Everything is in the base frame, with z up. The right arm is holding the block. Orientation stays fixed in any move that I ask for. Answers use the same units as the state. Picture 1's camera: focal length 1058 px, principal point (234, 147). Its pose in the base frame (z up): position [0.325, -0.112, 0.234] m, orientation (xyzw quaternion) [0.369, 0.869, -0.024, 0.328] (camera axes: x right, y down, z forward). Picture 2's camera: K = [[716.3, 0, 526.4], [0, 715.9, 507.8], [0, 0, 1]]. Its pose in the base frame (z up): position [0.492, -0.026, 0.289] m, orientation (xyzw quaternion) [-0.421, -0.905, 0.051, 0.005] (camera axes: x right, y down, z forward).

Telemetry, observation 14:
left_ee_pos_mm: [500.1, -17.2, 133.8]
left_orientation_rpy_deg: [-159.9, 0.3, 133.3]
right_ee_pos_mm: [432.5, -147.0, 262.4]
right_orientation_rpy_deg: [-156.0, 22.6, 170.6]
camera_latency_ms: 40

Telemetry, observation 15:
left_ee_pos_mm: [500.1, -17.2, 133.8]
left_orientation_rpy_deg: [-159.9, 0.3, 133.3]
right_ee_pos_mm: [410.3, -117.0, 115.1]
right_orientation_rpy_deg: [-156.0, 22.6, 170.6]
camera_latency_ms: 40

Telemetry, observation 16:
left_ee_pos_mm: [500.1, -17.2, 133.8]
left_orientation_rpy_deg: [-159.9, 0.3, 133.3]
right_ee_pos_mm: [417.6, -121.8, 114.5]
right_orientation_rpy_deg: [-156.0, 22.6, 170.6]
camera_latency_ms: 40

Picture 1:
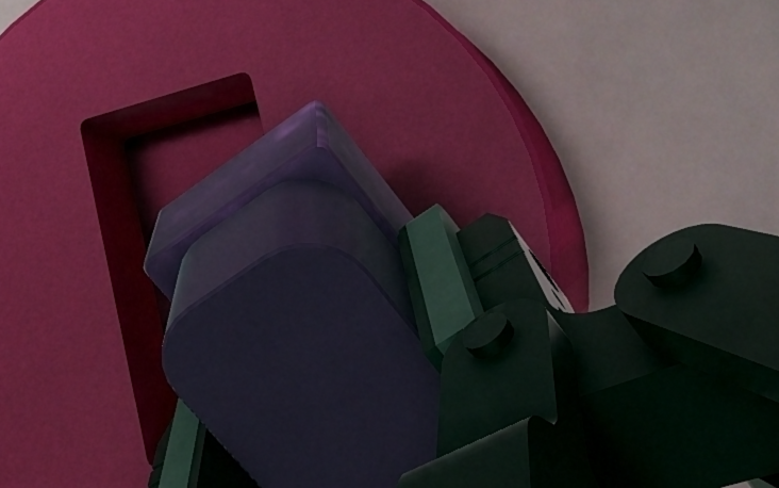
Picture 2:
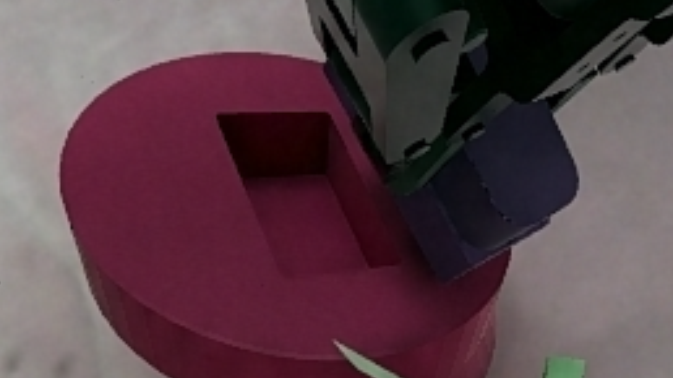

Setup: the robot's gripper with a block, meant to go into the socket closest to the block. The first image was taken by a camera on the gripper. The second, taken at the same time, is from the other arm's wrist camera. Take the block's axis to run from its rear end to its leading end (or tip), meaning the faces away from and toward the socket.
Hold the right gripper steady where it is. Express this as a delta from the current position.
[0.0, 0.0, 0.0]

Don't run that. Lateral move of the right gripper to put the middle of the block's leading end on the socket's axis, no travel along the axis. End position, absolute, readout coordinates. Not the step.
[434.6, -147.9, 124.0]
